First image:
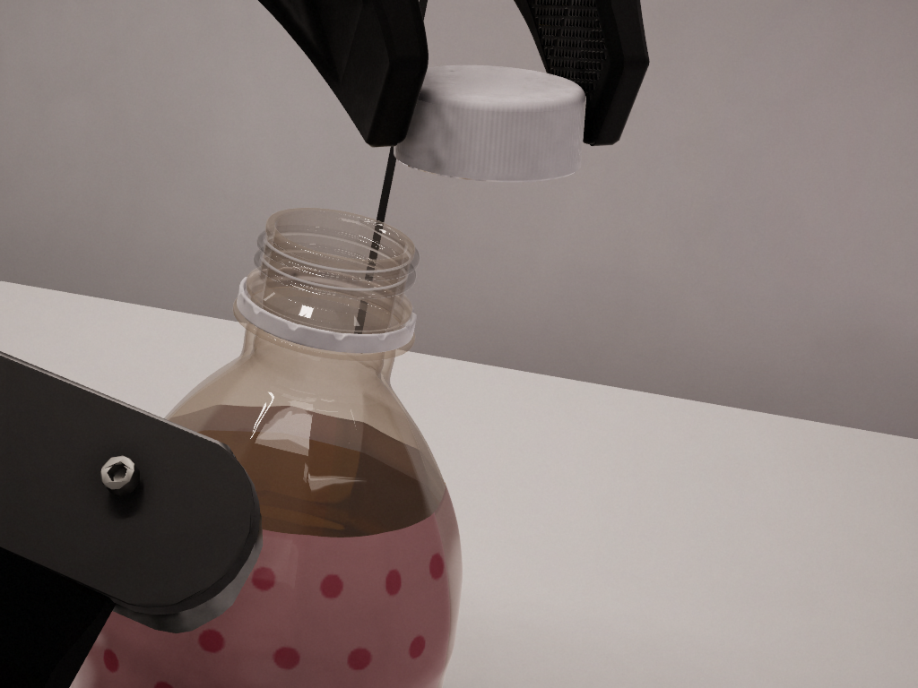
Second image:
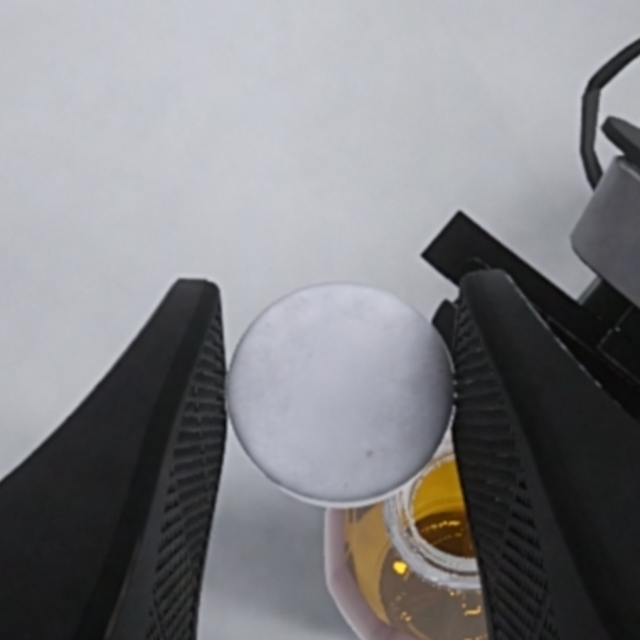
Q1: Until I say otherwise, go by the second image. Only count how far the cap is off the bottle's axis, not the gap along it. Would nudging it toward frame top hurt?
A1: Yes
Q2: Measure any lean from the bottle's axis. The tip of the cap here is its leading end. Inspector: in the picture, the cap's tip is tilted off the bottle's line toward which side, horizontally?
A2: Left
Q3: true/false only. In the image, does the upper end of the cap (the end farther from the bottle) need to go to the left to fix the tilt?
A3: true
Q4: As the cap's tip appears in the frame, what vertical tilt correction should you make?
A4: Tip tilted down
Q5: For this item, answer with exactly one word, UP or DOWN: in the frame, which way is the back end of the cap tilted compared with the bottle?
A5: DOWN
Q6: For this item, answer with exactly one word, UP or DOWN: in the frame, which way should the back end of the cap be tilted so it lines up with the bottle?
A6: UP
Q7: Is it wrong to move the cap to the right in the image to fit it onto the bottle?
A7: No
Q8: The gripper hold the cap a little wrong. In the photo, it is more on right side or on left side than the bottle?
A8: Left side
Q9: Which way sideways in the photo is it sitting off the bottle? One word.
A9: left
